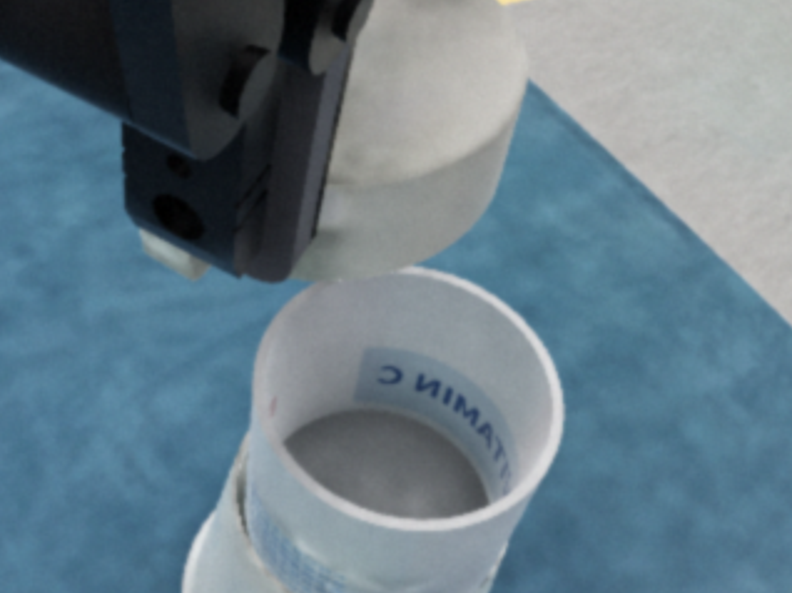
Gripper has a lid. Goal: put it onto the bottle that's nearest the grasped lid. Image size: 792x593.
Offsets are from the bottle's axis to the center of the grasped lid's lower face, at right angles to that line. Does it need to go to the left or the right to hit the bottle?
right
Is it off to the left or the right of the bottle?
left
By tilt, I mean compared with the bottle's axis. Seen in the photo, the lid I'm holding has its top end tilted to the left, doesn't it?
Yes
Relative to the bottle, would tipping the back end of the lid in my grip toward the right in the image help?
Yes
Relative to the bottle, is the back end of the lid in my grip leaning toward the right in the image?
No
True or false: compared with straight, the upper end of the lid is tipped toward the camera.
True
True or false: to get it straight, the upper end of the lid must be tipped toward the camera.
False
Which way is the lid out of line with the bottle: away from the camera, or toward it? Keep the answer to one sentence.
It is out of line away from the camera.
